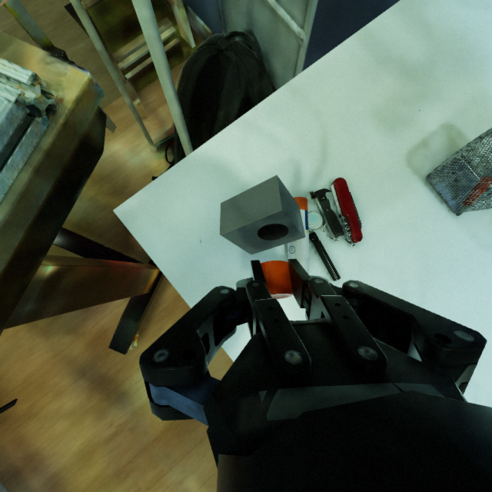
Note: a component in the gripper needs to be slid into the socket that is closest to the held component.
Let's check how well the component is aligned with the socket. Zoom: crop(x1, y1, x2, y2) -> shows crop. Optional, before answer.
crop(220, 190, 340, 310)
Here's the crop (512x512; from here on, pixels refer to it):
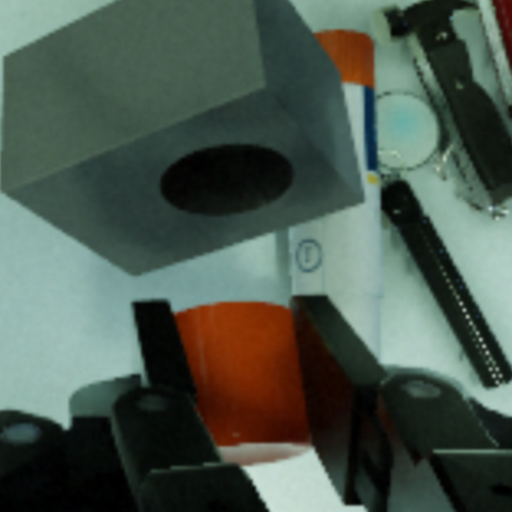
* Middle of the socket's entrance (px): (226, 182)
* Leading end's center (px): (224, 324)
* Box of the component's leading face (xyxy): [154, 300, 295, 345]
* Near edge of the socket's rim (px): (222, 144)
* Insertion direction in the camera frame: [-0.04, -0.88, 0.48]
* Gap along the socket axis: 32.1 mm
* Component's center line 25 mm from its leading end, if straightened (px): (237, 452)
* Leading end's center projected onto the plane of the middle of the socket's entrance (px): (209, 183)
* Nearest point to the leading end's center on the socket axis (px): (242, 323)
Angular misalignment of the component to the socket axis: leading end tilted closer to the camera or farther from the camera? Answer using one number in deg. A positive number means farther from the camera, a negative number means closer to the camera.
-5
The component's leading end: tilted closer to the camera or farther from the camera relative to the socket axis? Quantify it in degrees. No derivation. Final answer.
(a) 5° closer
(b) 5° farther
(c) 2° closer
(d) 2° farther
a
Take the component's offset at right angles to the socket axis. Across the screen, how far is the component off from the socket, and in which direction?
3.4 mm to the left
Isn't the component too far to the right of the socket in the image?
No
